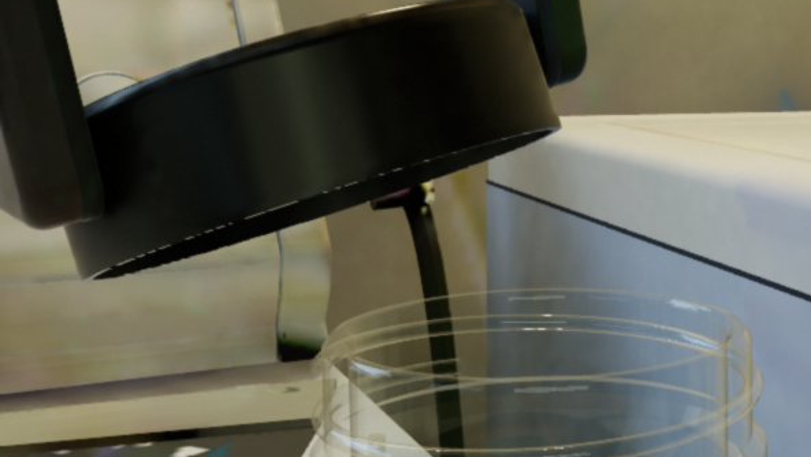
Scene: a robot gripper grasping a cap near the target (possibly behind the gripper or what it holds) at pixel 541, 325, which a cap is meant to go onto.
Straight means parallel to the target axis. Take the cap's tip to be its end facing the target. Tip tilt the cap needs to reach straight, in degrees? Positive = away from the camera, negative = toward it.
+9°

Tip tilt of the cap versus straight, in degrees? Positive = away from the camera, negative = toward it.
-9°

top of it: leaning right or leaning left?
left

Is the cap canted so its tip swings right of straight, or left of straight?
Right

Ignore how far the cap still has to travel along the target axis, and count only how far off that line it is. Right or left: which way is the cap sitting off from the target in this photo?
left
